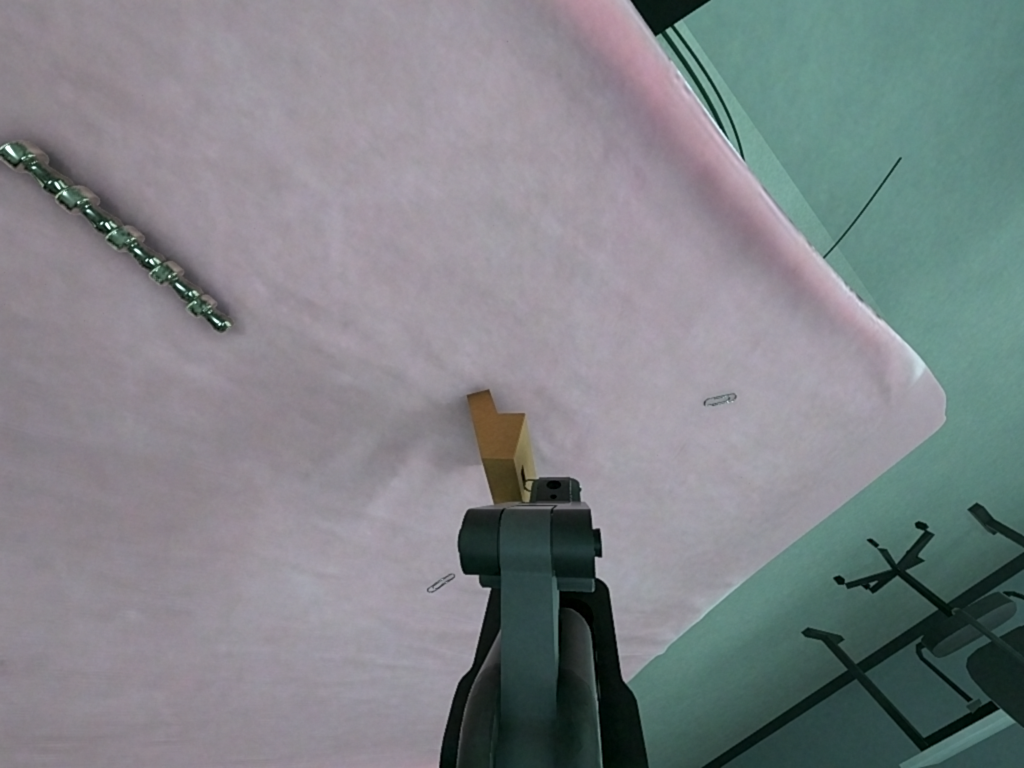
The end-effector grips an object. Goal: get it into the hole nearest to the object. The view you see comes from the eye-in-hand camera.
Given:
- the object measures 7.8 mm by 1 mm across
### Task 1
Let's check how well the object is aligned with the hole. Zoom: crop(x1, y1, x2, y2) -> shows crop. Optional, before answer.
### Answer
crop(460, 440, 560, 540)
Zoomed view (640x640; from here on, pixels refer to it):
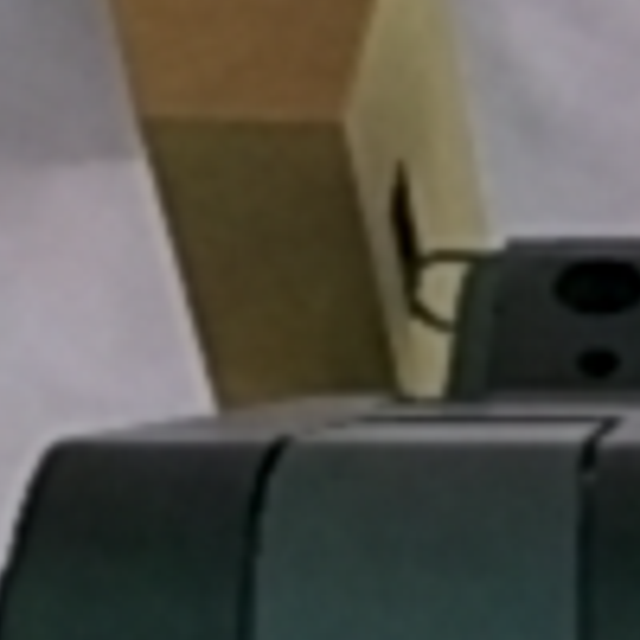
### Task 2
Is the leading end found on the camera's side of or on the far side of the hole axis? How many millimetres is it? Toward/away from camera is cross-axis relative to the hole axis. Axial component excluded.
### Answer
Hard to tell from this view: somewhere between 14.0 mm to the camera's side and 4.0 mm to the camera's side. A closer look or another angle would help.
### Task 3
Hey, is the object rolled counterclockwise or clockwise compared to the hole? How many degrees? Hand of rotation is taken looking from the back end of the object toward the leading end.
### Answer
Unclear from this view: probably between 30° clockwise and 1° clockwise. A closer look or another angle would help.
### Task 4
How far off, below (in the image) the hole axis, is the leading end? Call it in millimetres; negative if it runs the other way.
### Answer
3.8
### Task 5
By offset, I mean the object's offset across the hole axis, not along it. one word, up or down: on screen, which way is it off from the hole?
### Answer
down
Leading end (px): (403, 290)
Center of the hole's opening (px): (406, 239)
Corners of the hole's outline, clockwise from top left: (401, 150), (424, 267), (411, 327), (387, 209)
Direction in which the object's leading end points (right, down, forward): [-0.97, 0.03, 0.25]
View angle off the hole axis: 78°
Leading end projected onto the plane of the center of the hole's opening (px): (389, 289)
